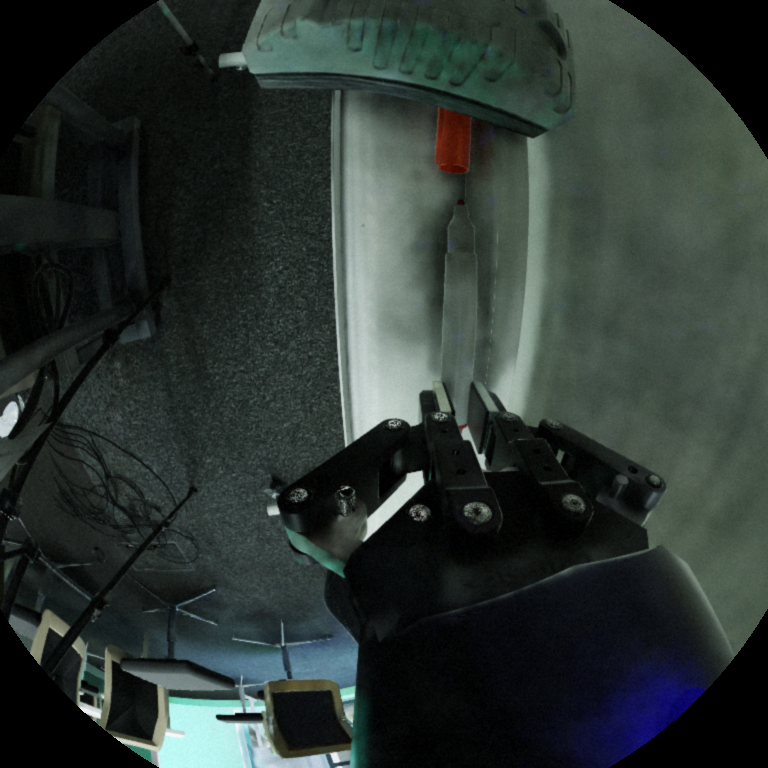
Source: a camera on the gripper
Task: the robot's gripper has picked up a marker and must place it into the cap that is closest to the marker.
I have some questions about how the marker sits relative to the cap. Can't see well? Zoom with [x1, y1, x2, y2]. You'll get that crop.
[400, 130, 510, 240]
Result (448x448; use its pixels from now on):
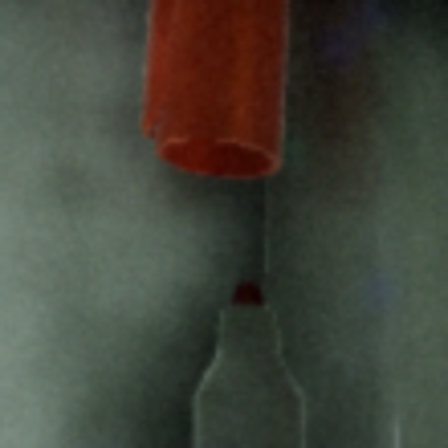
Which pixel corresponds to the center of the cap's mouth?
[217, 158]
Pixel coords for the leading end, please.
[247, 283]
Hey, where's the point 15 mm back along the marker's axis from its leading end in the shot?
[249, 393]
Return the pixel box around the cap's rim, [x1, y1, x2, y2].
[162, 139, 273, 175]
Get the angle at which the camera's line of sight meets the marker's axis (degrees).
70 degrees
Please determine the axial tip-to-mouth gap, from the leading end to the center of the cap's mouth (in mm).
16.5 mm
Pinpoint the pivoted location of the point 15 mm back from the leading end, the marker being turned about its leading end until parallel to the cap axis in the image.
[237, 394]
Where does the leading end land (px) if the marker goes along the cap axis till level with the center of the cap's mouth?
[257, 166]
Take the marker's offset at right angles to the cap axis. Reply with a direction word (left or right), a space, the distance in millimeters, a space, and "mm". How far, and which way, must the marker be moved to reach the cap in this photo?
left 5.0 mm
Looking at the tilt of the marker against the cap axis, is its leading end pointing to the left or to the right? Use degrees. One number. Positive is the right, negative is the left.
-6
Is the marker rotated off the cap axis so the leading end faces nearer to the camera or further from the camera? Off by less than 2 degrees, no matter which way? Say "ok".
further
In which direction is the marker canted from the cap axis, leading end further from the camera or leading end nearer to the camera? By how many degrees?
further, 6 degrees
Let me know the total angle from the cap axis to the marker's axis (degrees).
8 degrees
